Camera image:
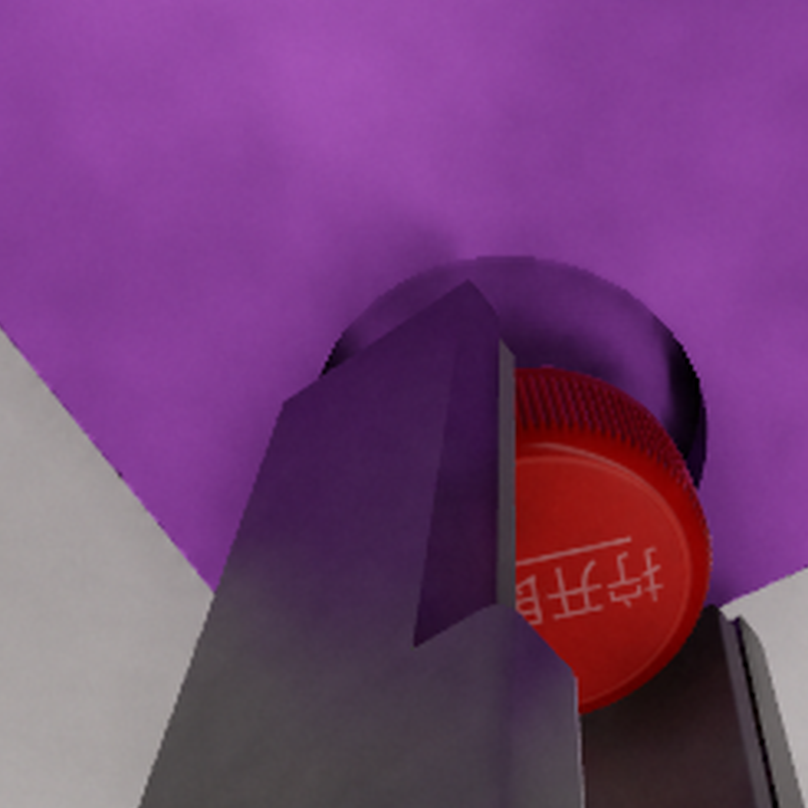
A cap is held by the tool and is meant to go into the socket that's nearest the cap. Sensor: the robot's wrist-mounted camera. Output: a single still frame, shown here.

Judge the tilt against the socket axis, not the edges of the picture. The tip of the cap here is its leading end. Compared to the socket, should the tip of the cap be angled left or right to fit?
Right.

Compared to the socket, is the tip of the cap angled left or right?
Left.

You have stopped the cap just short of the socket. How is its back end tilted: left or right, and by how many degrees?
Right, 7°

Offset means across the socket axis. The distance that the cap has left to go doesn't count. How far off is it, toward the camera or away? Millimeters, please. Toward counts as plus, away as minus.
-6.3 mm

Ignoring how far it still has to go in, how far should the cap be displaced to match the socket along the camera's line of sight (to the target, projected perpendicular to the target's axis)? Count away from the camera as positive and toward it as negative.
-6.3 mm

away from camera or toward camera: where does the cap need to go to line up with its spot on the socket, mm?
toward camera, 6.3 mm

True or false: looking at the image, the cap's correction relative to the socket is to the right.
False

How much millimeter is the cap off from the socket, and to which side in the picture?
1.7 mm to the right
